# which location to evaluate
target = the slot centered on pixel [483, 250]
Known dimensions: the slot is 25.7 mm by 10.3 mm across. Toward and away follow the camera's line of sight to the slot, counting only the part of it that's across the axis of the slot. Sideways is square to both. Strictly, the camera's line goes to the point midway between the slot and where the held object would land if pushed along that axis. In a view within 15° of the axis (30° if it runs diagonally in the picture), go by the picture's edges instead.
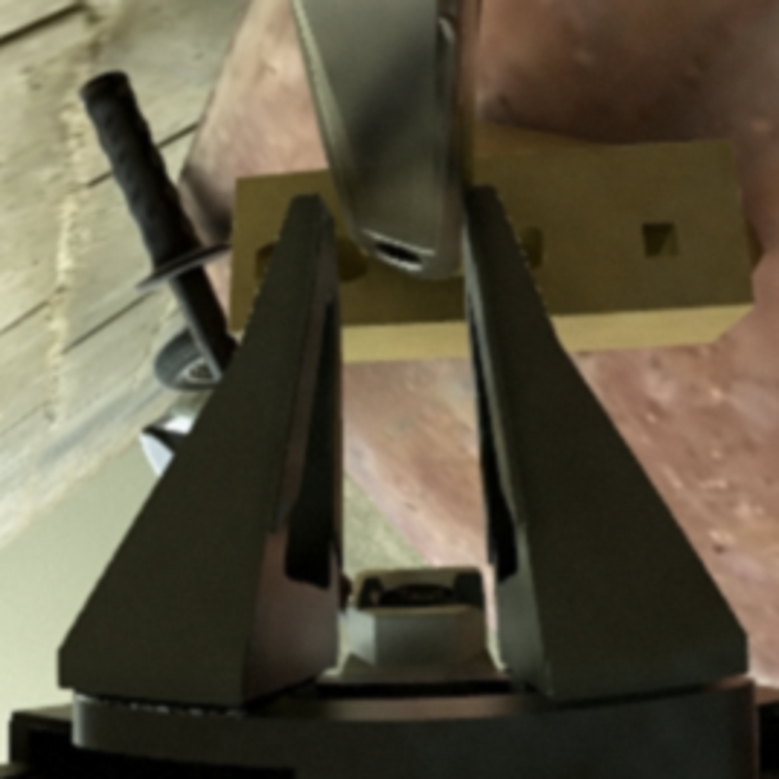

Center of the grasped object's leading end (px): (409, 261)
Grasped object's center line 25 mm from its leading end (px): (405, 218)
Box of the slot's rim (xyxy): [422, 224, 545, 276]
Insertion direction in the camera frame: [0.22, 0.26, 0.94]
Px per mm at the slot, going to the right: 4.8
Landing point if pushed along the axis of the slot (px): (410, 262)

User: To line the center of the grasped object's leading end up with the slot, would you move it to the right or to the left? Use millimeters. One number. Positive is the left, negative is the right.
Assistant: -15.0

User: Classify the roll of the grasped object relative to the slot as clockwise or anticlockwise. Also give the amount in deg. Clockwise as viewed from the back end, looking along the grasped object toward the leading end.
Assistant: 21° clockwise

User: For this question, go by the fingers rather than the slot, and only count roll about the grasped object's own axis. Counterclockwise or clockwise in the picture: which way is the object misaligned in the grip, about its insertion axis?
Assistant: clockwise

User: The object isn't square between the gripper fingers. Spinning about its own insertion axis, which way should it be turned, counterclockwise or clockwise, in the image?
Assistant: counterclockwise

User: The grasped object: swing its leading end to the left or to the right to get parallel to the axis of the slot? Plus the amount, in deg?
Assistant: 8° right

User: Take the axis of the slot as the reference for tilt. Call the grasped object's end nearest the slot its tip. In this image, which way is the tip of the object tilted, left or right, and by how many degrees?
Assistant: Left, 8 degrees
